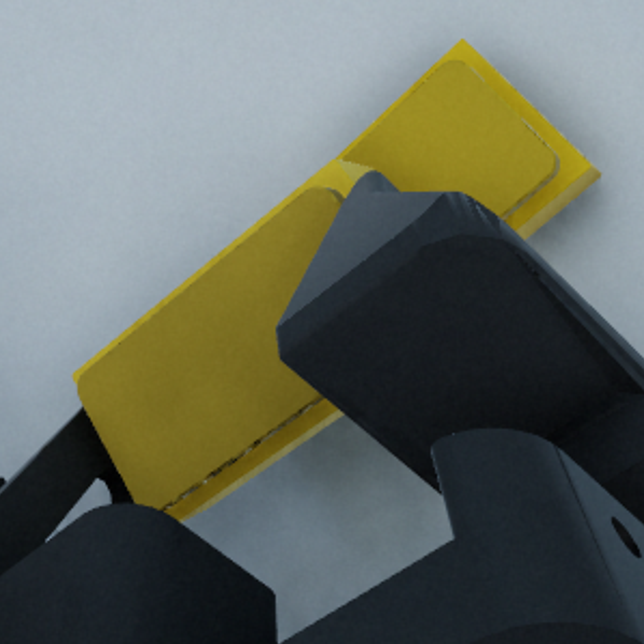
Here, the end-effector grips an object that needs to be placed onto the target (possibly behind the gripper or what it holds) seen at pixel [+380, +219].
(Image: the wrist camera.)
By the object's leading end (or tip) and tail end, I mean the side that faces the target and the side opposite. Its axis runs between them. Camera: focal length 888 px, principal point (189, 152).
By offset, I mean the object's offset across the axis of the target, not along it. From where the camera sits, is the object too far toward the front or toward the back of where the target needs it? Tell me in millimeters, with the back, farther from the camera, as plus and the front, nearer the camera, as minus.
+19 mm
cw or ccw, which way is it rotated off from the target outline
cw
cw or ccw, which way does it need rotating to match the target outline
ccw
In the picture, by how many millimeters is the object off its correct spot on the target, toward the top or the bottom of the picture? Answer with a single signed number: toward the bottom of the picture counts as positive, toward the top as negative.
+21 mm
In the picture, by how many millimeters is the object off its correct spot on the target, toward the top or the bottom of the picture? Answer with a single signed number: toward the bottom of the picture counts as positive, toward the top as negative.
+21 mm
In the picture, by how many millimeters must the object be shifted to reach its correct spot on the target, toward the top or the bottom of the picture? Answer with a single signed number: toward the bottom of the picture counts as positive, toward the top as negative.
-21 mm
